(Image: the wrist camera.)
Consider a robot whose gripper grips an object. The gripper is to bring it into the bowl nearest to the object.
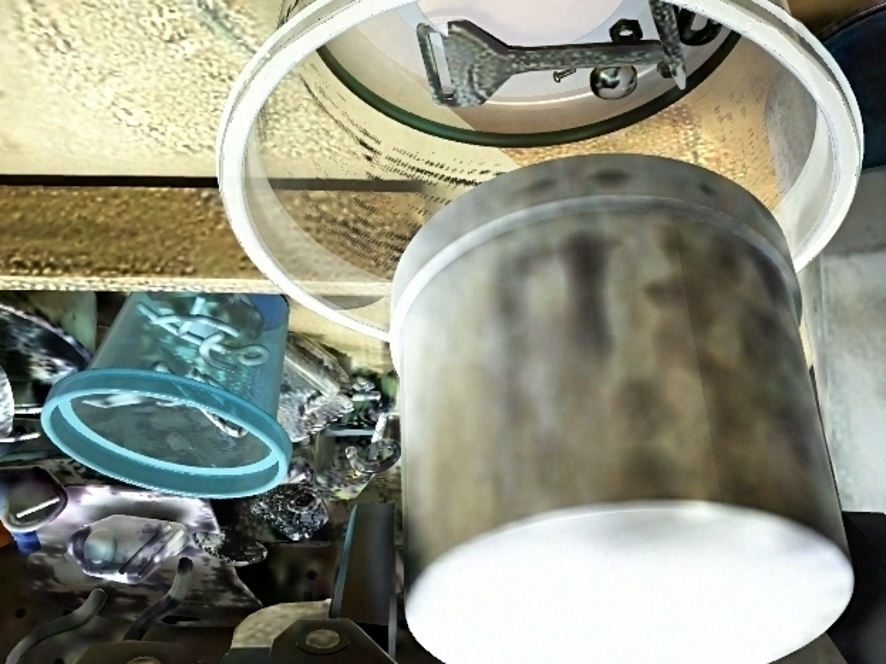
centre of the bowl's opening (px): (527, 212)
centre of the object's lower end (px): (587, 302)
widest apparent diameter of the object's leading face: 402 px
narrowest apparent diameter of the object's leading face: 257 px
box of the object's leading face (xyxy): [391, 152, 791, 414]
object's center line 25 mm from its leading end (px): (602, 418)
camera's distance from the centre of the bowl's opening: 19.7 cm
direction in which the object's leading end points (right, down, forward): [-0.01, -0.78, 0.62]
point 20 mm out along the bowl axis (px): (529, 305)

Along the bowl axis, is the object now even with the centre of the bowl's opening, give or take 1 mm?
no
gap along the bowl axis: 17 mm
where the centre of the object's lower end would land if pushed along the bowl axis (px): (583, 222)

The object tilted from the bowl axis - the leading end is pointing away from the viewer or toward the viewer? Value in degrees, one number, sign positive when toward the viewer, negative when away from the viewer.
-9

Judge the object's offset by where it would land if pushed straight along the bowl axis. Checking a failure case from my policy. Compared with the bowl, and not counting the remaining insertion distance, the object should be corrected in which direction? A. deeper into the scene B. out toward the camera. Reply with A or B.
B

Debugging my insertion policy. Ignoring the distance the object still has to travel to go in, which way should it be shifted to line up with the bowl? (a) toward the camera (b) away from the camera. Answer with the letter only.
a

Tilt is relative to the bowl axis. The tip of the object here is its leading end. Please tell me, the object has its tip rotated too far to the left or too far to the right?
Too far to the left.
